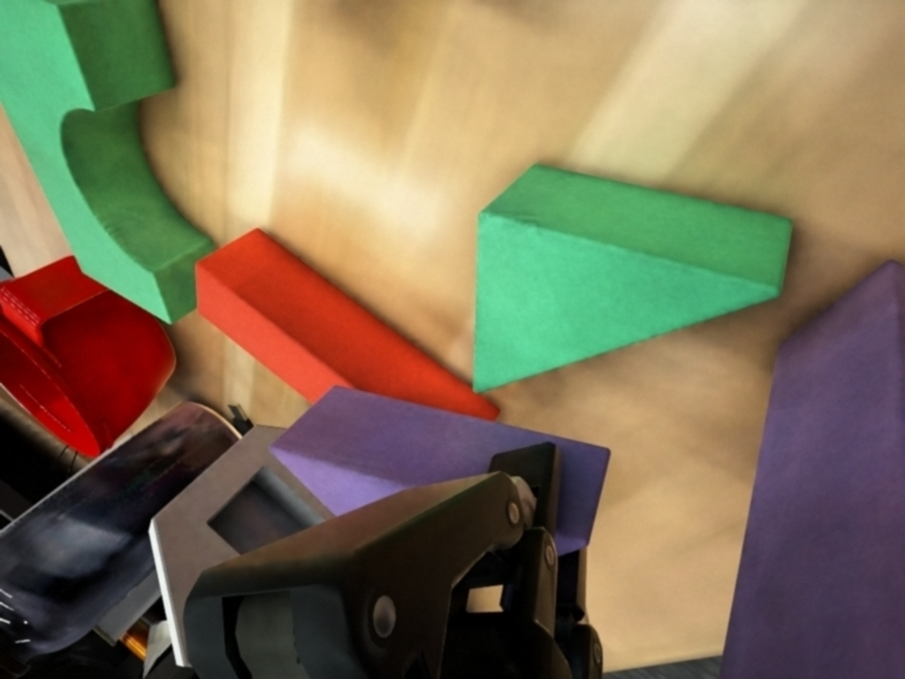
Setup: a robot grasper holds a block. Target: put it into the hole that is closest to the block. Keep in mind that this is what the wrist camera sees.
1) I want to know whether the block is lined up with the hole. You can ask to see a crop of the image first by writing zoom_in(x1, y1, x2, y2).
zoom_in(40, 169, 550, 679)
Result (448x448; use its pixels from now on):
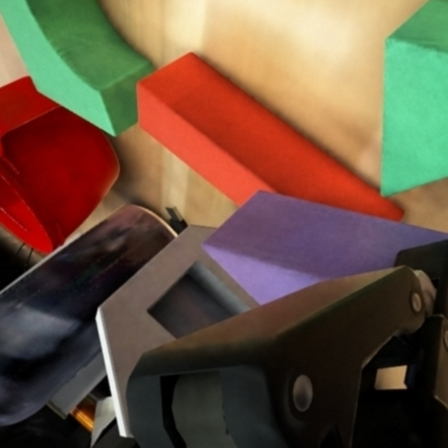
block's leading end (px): (294, 280)
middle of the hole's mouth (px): (220, 327)
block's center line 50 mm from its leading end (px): (369, 232)
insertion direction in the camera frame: [-0.48, 0.45, 0.75]
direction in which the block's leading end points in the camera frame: [-0.61, 0.51, 0.61]
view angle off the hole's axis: 15 degrees
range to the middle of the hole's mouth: 30.0 cm
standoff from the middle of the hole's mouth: 0.1084 m
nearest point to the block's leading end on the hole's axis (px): (285, 286)
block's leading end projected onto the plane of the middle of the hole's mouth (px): (226, 322)
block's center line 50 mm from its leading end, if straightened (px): (350, 245)
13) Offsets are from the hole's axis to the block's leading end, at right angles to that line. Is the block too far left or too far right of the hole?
right
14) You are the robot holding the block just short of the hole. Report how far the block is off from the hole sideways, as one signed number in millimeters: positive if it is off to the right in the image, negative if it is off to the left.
+3.5 mm
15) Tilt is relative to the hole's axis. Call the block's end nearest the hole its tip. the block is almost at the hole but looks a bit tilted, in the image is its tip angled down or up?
its tip is angled down.
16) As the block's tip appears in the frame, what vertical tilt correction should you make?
Tip tilted up
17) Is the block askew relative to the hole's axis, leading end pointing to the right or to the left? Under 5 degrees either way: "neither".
left
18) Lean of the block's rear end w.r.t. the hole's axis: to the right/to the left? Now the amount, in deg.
right, 9 degrees
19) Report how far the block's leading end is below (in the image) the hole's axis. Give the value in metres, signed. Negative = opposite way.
-0.0030
